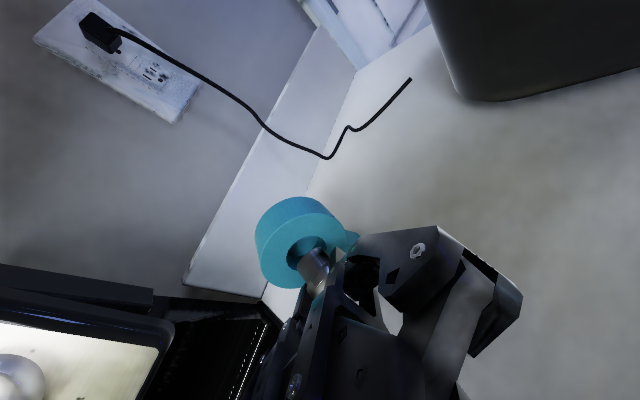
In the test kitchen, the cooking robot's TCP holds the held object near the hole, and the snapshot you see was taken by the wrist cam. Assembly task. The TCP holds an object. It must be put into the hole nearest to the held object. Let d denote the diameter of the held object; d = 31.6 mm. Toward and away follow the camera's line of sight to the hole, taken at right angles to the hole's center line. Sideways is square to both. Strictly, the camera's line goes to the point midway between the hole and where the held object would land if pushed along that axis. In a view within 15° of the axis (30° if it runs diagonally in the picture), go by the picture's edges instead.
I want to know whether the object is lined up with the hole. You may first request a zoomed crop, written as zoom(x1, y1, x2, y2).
zoom(230, 210, 330, 310)
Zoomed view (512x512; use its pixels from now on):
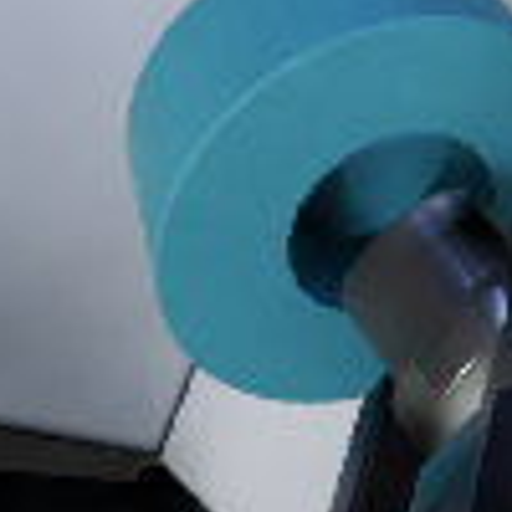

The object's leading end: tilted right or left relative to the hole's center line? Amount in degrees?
10° left

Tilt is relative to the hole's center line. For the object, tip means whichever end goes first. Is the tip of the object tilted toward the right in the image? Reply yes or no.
no

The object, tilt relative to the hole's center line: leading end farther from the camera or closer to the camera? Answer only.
closer

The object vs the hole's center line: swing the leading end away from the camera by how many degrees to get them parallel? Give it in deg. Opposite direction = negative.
22
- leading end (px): (406, 247)
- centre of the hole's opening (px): (395, 225)
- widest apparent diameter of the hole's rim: 223 px
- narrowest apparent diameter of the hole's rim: 157 px
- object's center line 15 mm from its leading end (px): (468, 323)
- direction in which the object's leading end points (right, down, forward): [-0.63, -0.58, 0.51]
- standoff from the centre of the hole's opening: 5.2 mm
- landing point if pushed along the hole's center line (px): (395, 226)
